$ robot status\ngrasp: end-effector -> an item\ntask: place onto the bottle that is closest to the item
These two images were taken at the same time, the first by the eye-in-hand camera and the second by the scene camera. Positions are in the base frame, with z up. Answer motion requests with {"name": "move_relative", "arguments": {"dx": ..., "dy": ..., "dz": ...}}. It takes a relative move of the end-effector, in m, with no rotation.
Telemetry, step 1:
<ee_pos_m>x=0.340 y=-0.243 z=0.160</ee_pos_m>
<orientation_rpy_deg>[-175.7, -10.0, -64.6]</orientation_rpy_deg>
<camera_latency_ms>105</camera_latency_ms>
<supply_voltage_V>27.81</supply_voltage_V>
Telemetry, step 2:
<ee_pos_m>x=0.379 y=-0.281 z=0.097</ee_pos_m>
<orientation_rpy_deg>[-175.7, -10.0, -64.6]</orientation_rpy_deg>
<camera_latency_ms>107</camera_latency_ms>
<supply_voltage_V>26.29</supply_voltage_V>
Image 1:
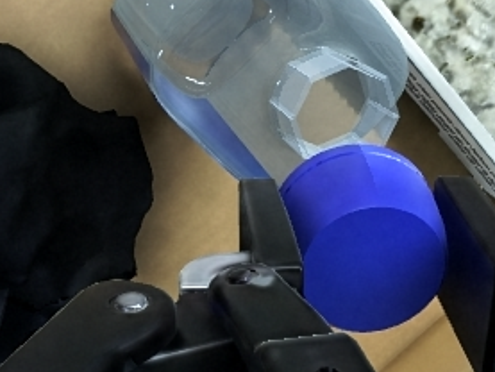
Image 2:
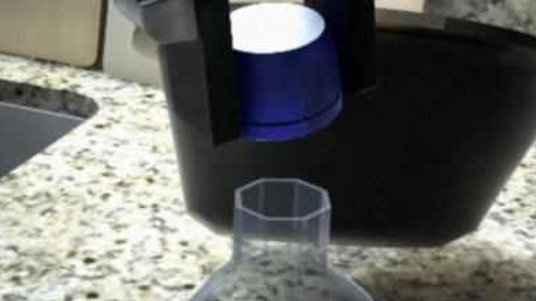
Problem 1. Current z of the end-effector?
0.097 m
